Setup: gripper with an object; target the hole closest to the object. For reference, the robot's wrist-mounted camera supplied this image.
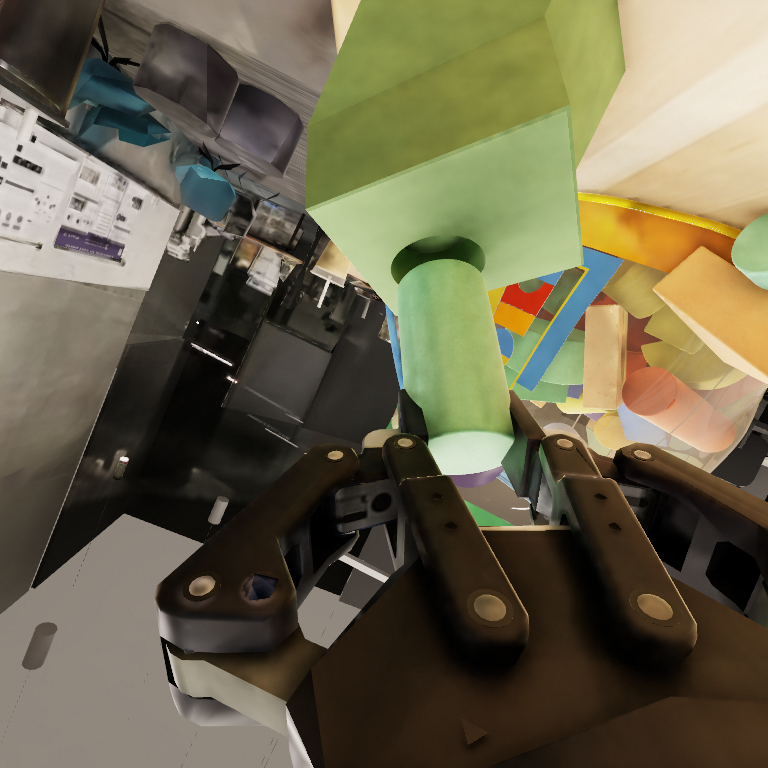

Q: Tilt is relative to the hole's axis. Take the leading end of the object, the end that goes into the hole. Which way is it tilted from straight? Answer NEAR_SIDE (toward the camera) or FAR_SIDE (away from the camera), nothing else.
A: FAR_SIDE
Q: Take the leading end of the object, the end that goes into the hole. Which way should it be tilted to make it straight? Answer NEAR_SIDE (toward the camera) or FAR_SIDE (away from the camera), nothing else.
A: NEAR_SIDE
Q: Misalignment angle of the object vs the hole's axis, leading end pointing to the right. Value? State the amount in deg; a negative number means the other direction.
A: -0.7
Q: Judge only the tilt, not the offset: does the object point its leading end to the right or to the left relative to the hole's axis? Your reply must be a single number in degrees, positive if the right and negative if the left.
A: -0.7
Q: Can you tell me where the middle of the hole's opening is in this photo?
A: (437, 267)
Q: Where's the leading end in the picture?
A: (440, 291)
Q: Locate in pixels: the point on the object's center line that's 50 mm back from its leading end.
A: (453, 395)
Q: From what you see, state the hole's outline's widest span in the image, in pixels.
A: 96 px
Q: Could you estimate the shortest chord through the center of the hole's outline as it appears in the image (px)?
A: 57 px
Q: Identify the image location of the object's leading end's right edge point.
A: (485, 284)
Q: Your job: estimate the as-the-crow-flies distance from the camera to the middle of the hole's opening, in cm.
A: 20.4 cm
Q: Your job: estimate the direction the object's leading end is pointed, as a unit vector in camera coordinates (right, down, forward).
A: [-0.03, -0.85, 0.53]
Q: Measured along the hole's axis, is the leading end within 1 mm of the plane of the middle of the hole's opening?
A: no
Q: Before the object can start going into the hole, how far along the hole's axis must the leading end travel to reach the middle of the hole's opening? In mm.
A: 11.7 mm
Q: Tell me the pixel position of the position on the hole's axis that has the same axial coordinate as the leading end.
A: (440, 290)
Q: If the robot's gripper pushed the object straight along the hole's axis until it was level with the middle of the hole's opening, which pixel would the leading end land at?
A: (437, 268)
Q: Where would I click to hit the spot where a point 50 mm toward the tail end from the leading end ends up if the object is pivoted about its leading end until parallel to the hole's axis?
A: (453, 404)
